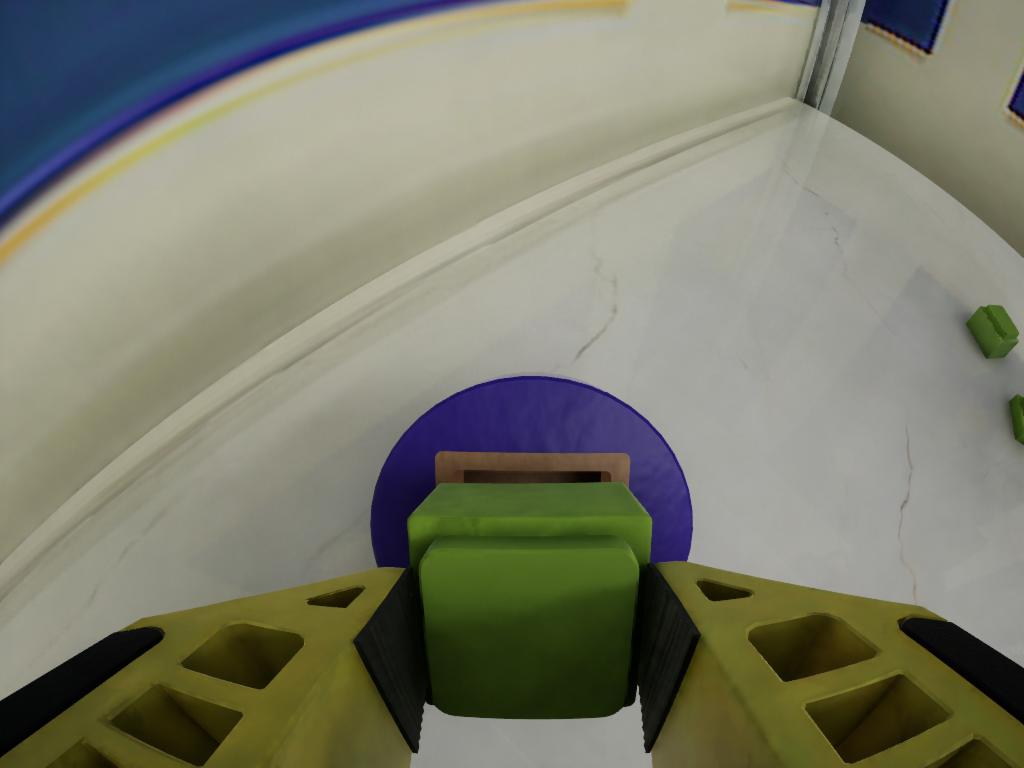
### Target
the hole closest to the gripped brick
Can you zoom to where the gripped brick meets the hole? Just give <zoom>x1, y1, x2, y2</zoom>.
<zoom>320, 348, 740, 768</zoom>
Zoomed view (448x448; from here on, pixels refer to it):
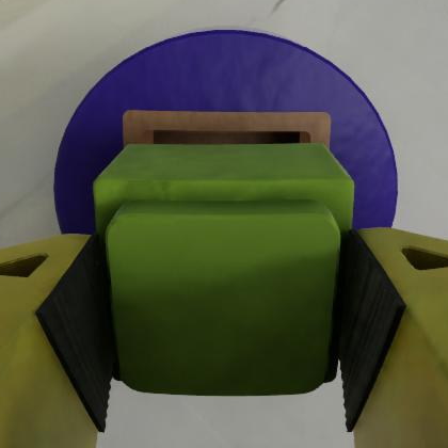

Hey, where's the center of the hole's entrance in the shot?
(225, 209)

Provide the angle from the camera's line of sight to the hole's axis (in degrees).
23.7

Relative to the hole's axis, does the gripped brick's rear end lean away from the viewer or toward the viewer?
Toward

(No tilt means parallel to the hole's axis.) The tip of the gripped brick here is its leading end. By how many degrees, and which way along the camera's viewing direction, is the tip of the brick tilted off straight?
3.1° away from the camera

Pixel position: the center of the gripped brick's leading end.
(225, 237)

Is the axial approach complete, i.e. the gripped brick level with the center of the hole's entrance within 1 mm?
No

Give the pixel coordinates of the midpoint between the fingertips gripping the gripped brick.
(223, 241)

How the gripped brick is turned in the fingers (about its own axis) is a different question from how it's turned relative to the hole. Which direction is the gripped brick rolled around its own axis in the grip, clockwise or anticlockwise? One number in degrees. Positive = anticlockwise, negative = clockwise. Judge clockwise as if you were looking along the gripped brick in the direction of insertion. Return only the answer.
-0.5

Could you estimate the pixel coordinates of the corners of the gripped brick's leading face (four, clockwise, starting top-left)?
(124, 143), (326, 141), (317, 315), (134, 314)

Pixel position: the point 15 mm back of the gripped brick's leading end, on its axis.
(223, 281)

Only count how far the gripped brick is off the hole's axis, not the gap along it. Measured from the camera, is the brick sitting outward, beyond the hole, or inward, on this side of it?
Inward

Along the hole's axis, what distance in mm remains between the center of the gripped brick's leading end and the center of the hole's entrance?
20.8 mm

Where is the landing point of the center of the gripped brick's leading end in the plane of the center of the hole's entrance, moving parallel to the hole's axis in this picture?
(226, 191)

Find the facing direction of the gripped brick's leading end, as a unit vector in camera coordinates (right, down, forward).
[0.05, -0.02, 1.00]
